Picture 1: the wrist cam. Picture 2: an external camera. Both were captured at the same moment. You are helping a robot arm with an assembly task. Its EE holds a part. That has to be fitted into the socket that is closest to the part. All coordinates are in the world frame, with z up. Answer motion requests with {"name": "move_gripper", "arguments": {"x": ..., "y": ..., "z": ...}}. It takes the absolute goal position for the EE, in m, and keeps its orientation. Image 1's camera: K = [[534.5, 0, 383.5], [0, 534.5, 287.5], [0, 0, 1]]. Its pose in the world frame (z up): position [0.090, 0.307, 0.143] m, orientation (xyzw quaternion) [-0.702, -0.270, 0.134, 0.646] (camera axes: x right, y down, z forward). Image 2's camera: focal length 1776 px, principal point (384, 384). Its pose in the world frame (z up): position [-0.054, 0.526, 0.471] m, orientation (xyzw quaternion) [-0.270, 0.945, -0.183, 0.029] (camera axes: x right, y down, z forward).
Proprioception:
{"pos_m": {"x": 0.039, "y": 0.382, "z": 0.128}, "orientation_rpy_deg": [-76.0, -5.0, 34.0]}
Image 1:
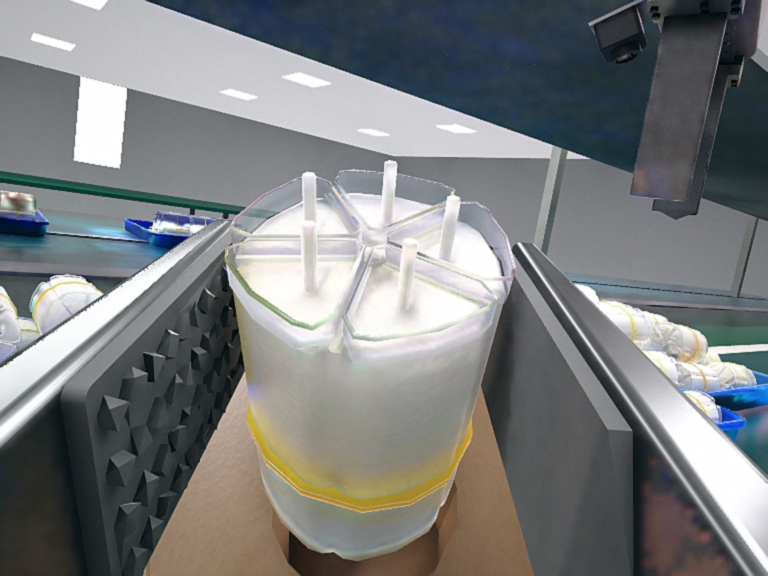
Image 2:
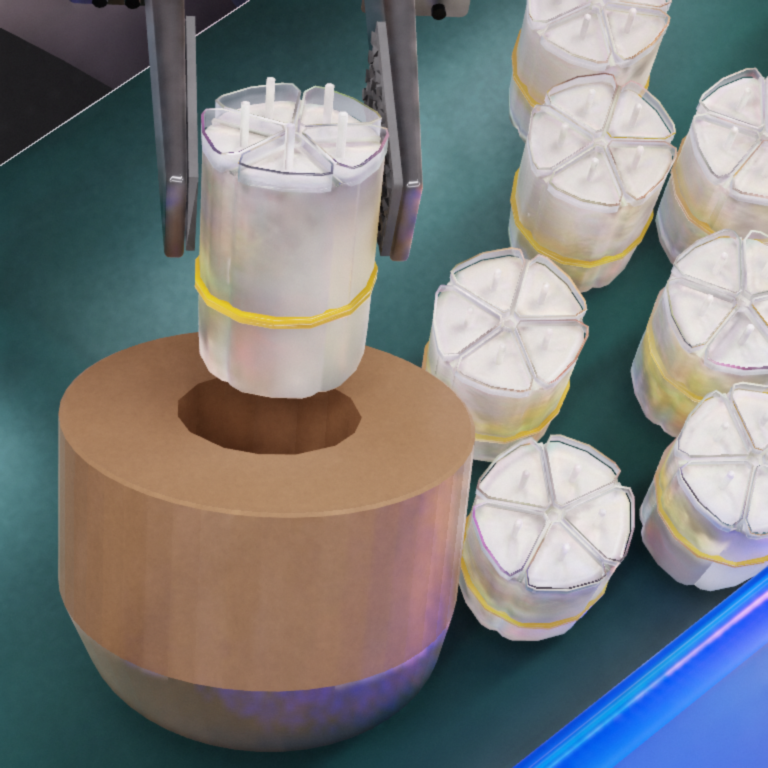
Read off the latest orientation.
[-76.0, -5.0, 34.0]
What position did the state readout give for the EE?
{"x": 0.039, "y": 0.382, "z": 0.128}
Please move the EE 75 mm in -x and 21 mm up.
{"name": "move_gripper", "arguments": {"x": -0.036, "y": 0.382, "z": 0.149}}
